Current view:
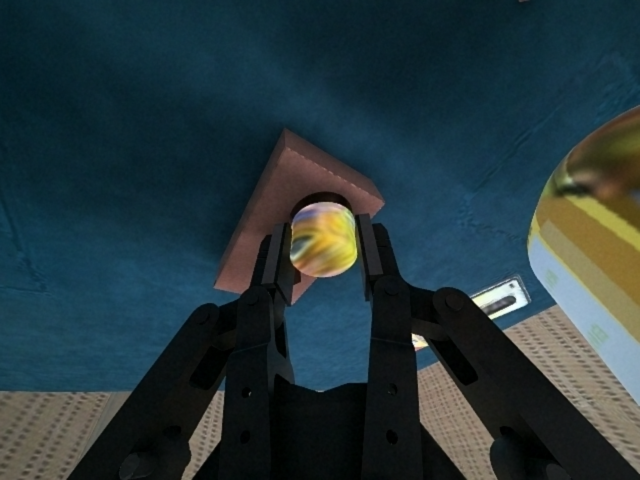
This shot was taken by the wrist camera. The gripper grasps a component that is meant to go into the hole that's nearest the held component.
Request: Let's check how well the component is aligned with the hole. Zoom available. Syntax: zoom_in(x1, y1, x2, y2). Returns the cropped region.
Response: zoom_in(240, 150, 370, 280)
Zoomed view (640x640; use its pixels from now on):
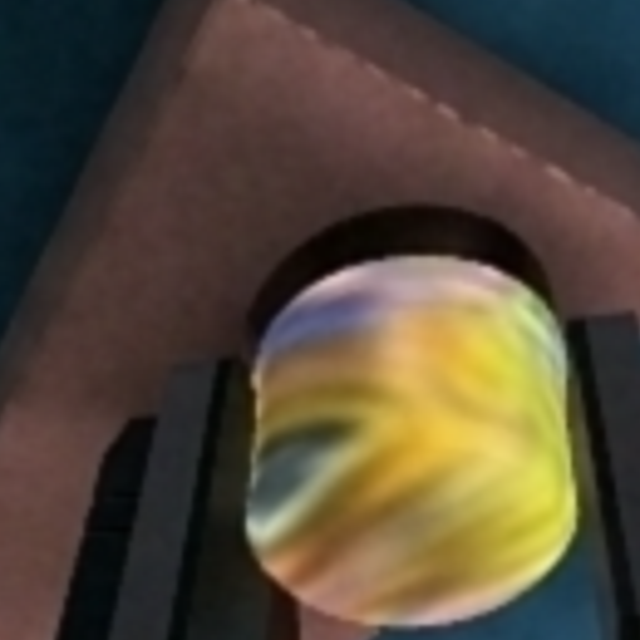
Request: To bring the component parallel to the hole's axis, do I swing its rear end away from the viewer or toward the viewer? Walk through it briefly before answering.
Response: If it were straight, the component would be seen about 40° from end-on
It's seen about 45° from end-on
Its rear end leans 45 - 40 = 5° away from the viewer, so its leading end points toward the viewer
Answer: Toward
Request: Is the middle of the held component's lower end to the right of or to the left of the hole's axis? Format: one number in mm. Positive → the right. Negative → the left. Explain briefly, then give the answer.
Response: Leading end at [410, 375], hole at [399, 342]
Gap along the axis ≈ 6.0 mm
Pushed straight in, it lands at [402, 342]
Its miss has a component of 2.6 px to the right
Scale that way ≈ 8.57 px/mm
Offset = 2.6 / 8.57 = 0.3 mm
Answer: +0.3
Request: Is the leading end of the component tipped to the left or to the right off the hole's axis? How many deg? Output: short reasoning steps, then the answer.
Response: Leading end at [410, 375]
20 mm back along its center line: [413, 516]
If it were straight, that would be at [438, 502]
The difference has a component of 27.9 px to the left
At about 10.02 px/mm, that's 27.9 / 10.02 = 2.8 mm
Its rear end leans asin(2.8 / 20) = 8° that way, so its leading end points to the right
Answer: Right, 8°
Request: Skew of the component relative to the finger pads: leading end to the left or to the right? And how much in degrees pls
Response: Left, 1°
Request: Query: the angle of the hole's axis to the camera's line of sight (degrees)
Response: 38°
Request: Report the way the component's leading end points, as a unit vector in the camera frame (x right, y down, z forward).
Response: [-0.01, -0.75, 0.67]
